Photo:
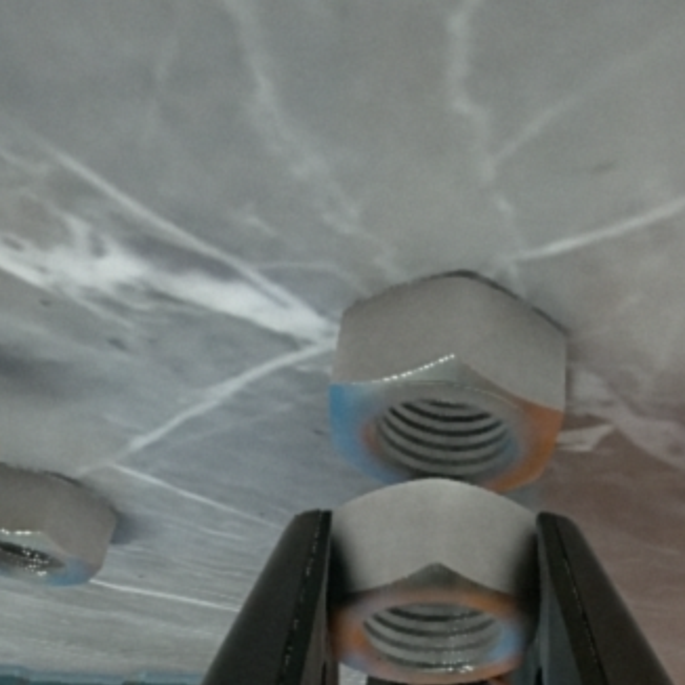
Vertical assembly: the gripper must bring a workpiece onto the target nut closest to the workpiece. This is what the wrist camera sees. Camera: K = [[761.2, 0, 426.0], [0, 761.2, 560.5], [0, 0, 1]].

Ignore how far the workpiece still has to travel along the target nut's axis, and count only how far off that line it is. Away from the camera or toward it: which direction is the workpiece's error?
Away from the camera.
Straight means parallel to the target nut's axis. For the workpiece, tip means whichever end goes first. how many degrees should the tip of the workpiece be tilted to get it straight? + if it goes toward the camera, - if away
+9°
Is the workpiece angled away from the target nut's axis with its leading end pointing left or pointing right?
left
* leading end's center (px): [432, 543]
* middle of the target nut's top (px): [440, 446]
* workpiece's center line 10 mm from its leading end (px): [431, 623]
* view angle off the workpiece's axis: 56 deg
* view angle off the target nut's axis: 58 deg
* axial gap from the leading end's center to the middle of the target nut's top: 0.0078 m
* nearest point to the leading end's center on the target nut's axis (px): [433, 511]
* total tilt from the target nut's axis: 10 deg
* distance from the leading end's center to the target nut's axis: 0.0078 m
